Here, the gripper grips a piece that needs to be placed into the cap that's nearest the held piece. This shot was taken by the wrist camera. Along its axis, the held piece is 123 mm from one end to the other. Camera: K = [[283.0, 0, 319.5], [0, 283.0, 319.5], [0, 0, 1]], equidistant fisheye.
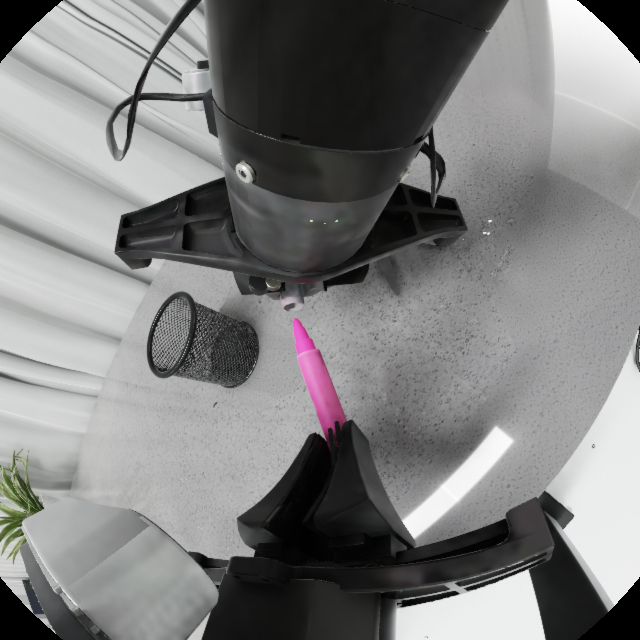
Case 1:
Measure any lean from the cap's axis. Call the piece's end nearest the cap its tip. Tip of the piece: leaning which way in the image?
Left
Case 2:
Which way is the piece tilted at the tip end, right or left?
Left
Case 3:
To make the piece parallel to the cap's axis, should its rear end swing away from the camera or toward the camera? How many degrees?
1° away
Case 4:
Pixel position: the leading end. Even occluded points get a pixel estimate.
[294, 318]
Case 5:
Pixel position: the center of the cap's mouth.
[293, 307]
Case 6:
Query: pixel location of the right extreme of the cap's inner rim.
[302, 306]
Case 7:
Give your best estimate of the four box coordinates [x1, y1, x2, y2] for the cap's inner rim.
[283, 303, 302, 311]
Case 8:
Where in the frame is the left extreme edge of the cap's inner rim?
[283, 308]
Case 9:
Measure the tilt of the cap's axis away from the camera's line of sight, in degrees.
65
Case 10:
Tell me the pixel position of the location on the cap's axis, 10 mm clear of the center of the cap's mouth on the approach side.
[295, 321]
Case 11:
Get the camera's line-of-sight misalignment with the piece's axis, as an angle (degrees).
66
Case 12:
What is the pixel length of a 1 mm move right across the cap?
1.5
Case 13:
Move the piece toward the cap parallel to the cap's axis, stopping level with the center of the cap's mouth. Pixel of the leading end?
[293, 304]
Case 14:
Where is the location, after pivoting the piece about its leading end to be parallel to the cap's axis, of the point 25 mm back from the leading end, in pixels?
[300, 356]
